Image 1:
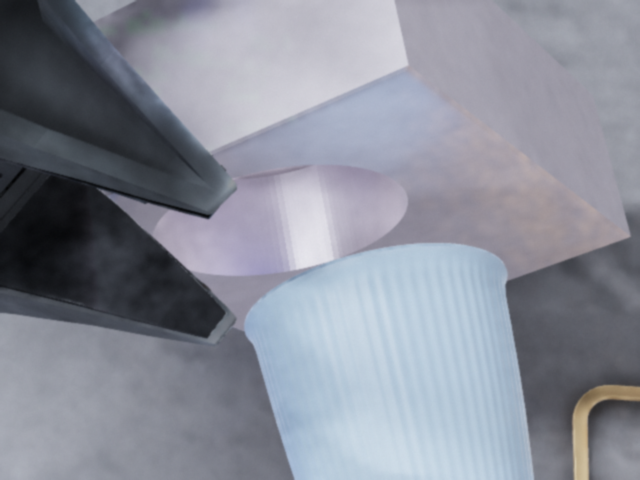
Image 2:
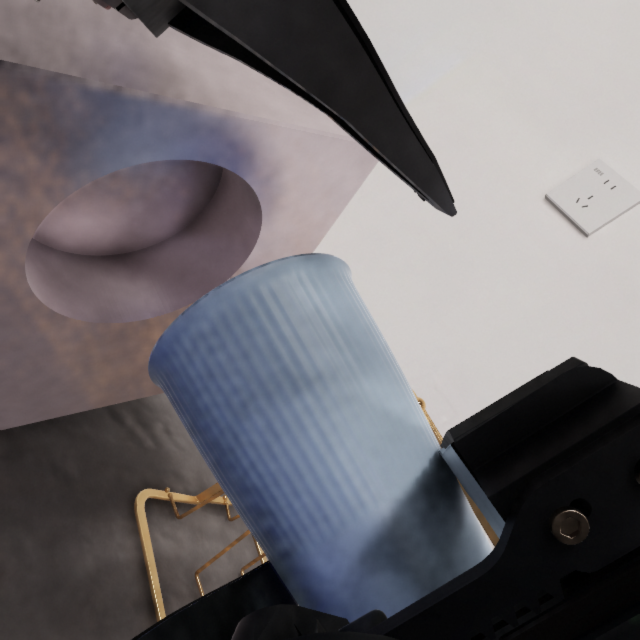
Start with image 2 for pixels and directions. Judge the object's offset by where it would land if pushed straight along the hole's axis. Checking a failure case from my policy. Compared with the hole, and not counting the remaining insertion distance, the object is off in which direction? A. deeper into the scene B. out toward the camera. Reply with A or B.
A

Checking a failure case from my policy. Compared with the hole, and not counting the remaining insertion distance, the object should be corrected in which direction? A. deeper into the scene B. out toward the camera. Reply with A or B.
B

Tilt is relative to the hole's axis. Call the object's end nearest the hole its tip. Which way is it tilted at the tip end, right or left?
left

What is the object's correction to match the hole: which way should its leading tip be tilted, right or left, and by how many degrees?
Right, 2 degrees

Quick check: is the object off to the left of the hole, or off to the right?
It's off to the right.
